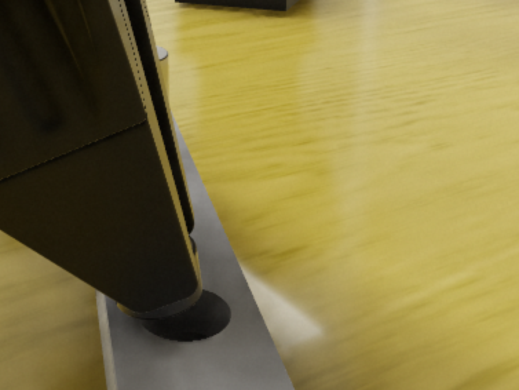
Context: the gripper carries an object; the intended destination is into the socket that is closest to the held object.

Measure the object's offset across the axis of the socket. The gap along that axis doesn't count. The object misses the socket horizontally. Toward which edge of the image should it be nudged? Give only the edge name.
right
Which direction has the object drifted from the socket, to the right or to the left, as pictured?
It has drifted to the left.
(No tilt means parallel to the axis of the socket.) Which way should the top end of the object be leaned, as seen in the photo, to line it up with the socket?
Right
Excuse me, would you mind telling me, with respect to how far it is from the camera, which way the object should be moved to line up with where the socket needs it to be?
Nearer the camera
